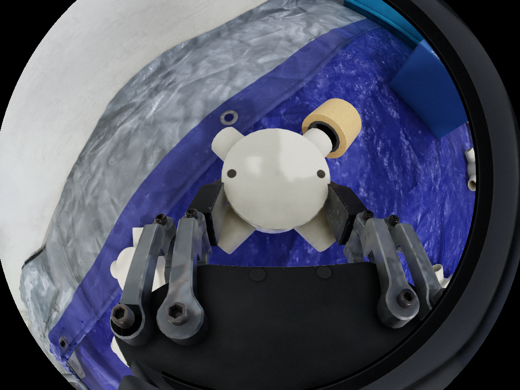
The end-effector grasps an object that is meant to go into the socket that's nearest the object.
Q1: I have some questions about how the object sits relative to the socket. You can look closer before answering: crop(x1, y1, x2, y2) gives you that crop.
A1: crop(210, 70, 360, 220)
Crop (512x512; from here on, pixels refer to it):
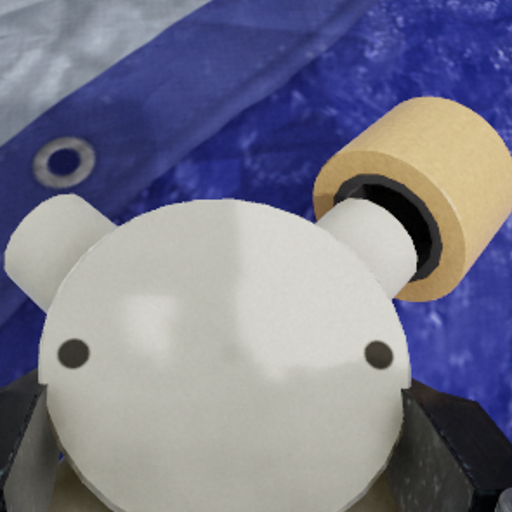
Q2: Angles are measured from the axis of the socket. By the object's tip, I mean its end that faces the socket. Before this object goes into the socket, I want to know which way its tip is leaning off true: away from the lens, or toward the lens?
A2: Toward the lens
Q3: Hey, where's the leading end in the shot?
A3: [374, 240]
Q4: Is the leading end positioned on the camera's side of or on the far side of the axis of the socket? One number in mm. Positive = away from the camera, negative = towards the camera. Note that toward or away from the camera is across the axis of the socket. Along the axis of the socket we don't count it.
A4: -1.6
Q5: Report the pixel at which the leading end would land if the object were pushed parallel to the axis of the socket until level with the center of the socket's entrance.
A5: [388, 226]
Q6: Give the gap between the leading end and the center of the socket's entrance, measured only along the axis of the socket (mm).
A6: 7.0
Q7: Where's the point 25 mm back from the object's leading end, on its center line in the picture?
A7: [310, 304]
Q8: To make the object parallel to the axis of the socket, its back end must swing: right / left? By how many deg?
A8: 0.9° right
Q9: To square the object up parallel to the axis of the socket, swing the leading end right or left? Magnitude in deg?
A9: 0.9° left
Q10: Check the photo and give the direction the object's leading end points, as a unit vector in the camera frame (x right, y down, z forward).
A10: [0.70, -0.68, 0.20]
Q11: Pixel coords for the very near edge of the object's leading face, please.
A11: [397, 217]
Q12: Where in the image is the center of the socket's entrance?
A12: [385, 229]
